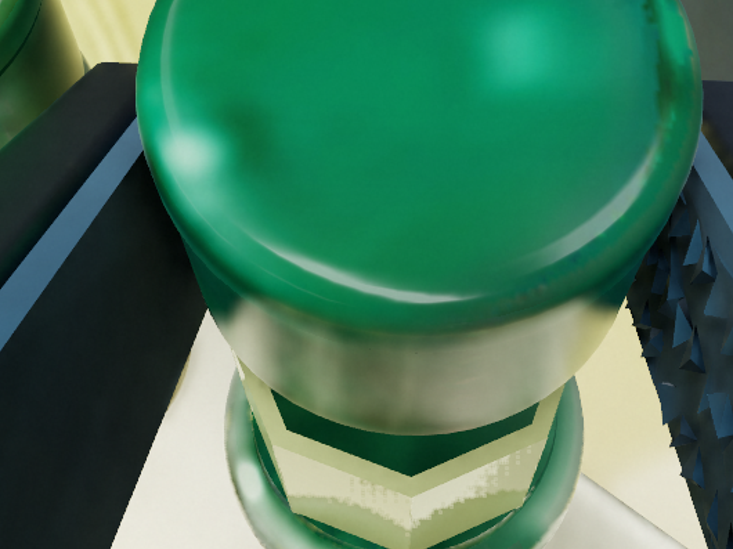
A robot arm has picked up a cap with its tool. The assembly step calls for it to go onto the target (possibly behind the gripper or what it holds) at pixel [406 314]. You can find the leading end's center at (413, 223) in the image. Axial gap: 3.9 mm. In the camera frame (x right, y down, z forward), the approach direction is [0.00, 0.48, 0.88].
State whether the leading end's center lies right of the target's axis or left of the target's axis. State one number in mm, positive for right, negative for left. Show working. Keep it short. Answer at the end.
Leading end at (413, 223), target at (406, 314)
Gap along the axis ≈ 3.9 mm
Pushed straight on, it lands at (413, 245)
Its miss has a component of 5.8 px right
Scale that way ≈ 12.49 px/mm
Offset = 5.8 / 12.49 = 0.5 mm
Final answer: +0.5

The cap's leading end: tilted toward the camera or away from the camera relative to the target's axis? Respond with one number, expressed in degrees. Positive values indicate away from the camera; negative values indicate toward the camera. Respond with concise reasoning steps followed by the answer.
If it were straight, the cap would be seen about 28° from end-on
It's seen about 27° from end-on
Its rear end leans 28 - 27 = 1° toward the camera, so its leading end points away from the camera
Final answer: +1

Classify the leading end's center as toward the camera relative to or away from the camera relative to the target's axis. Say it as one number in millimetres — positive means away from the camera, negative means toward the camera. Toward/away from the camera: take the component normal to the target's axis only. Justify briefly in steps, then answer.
Leading end at (413, 223), target at (406, 314)
Gap along the axis ≈ 3.9 mm
Pushed straight on, it lands at (413, 245)
Its miss has a component of 68.9 px away from the camera
Scale that way ≈ 11.31 px/mm
Offset = 68.9 / 11.31 = 6.1 mm
Final answer: +6.1
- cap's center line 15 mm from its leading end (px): (417, 123)
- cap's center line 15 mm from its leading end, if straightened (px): (415, 118)
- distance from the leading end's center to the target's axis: 6.1 mm
